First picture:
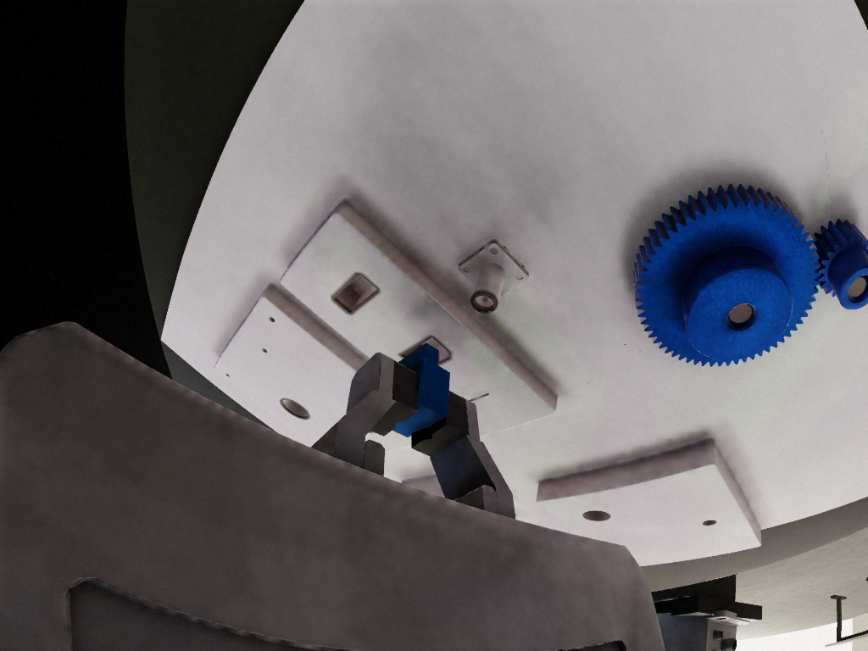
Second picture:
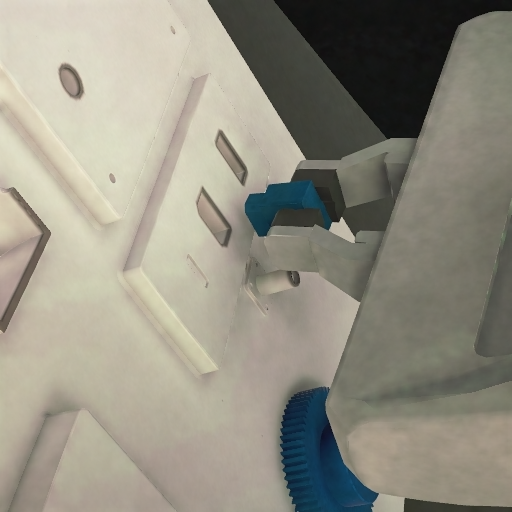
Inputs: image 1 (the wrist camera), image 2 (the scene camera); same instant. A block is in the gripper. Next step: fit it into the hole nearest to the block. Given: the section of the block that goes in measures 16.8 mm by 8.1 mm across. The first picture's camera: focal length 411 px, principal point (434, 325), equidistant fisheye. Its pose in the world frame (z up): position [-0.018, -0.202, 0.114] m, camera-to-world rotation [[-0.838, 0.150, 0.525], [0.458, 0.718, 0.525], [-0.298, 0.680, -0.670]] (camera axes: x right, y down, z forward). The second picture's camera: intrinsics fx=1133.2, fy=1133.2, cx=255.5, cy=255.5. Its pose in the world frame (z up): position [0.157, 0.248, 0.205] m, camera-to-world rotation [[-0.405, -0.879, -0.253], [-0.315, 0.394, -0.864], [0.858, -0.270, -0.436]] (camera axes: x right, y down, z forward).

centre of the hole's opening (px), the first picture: (426, 356)
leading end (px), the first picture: (419, 357)
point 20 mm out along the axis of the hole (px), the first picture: (409, 395)
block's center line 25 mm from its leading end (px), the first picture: (412, 419)
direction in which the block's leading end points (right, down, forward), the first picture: [0.08, -0.74, 0.66]
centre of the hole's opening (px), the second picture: (213, 219)
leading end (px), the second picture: (255, 217)
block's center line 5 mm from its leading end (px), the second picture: (266, 216)
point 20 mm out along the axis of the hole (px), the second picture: (260, 203)
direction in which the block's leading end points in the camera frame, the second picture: [-0.86, 0.06, 0.51]
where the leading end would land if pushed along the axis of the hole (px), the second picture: (230, 225)
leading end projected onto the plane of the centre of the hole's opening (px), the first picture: (429, 336)

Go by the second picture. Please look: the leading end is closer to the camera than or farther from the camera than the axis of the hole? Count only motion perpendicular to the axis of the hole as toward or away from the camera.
farther

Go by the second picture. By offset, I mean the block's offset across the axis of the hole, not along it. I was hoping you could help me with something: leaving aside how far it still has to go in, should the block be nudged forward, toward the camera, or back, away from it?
forward

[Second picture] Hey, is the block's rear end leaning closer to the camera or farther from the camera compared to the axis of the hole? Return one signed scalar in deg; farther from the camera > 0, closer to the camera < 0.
-6

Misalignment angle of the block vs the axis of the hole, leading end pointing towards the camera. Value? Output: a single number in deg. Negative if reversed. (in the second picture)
-6

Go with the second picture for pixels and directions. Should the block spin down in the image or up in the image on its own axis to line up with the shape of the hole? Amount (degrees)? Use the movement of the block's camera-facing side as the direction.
up, 1°

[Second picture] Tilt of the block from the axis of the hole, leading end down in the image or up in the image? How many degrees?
up, 11°

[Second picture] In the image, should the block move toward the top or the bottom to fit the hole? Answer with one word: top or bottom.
top

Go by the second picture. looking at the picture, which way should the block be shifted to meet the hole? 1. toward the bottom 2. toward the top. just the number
2

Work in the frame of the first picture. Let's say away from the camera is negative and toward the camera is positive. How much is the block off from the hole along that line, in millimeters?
+11.6 mm

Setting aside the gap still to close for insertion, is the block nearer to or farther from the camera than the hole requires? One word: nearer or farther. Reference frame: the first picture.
nearer
